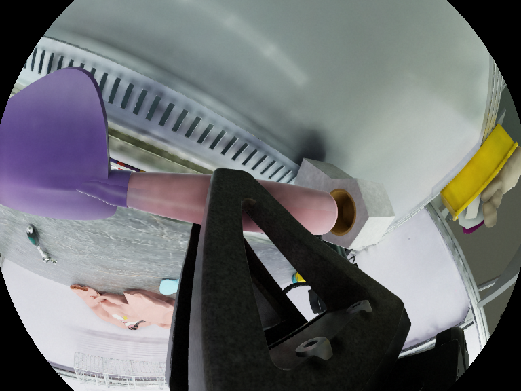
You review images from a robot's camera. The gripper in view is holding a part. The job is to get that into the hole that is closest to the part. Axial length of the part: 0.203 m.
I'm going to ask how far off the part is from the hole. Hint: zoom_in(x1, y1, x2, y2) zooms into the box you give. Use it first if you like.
zoom_in(110, 110, 370, 370)
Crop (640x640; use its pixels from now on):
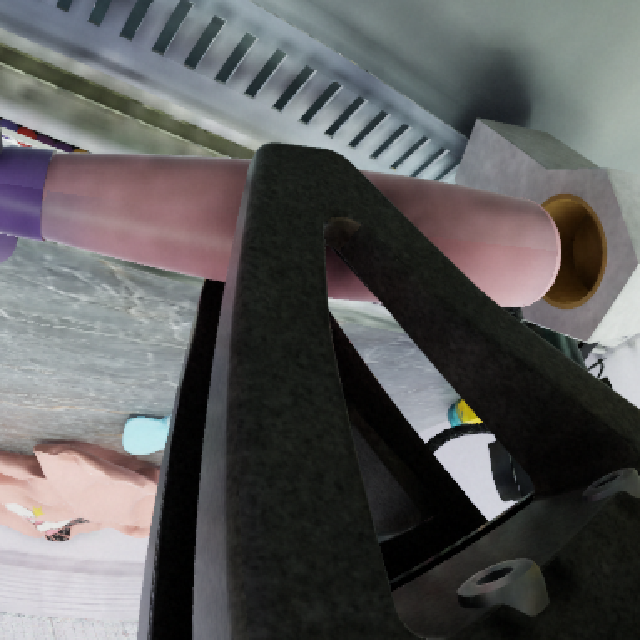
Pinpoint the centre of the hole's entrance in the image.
(563, 251)
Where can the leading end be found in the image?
(520, 250)
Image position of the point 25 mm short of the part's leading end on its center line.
(451, 248)
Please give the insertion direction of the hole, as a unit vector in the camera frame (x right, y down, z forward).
[0.92, 0.06, 0.38]
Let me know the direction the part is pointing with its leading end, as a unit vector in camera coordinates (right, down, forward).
[0.83, 0.08, 0.56]
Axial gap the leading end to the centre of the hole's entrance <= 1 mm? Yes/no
No
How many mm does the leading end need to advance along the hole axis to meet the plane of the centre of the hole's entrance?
16.1 mm
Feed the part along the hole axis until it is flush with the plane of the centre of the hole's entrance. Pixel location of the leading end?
(562, 251)
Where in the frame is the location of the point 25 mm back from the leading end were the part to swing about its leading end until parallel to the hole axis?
(438, 249)
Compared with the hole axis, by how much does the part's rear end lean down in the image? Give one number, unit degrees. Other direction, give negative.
0
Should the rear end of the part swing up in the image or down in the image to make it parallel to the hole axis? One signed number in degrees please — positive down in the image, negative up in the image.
0
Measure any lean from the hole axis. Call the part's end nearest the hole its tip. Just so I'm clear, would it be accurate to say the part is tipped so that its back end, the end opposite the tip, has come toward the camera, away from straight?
Yes
